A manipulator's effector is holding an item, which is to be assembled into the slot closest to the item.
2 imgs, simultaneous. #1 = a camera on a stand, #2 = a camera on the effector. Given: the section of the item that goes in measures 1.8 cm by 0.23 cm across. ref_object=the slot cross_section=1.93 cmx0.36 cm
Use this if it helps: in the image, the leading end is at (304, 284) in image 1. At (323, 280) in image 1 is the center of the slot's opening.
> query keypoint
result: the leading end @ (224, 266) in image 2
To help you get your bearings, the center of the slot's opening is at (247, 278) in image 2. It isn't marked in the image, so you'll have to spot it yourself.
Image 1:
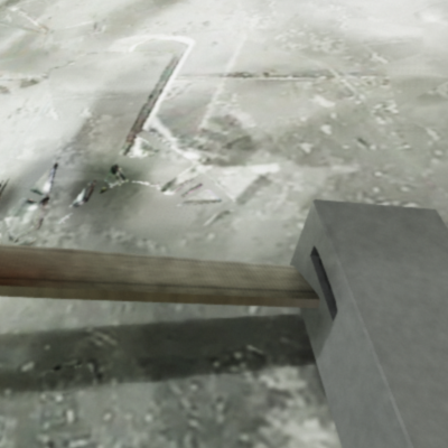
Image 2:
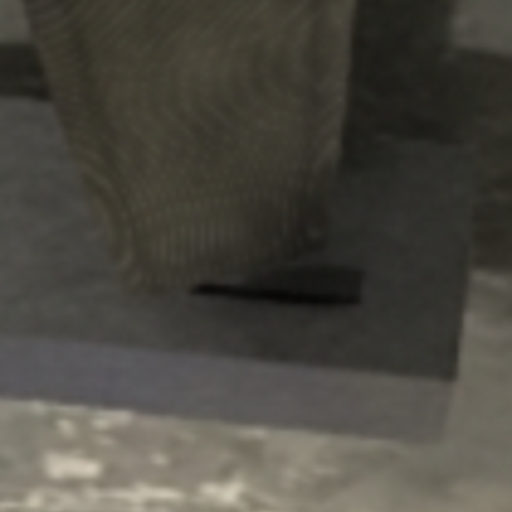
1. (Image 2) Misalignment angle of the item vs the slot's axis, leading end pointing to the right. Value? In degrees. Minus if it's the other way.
1
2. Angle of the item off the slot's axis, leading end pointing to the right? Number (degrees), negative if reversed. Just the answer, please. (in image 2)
1
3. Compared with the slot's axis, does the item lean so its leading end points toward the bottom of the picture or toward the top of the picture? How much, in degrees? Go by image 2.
0°
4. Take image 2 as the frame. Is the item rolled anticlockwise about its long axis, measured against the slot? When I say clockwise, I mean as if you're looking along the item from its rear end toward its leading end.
Yes
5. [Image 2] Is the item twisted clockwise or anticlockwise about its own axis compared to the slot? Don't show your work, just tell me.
Anticlockwise
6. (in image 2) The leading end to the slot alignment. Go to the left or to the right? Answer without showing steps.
Right
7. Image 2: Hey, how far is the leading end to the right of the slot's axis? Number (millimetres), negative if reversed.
-2
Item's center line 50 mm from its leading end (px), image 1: (53, 268)
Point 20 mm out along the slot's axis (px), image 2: (247, 221)
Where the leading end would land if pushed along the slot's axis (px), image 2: (224, 278)
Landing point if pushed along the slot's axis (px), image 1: (326, 286)
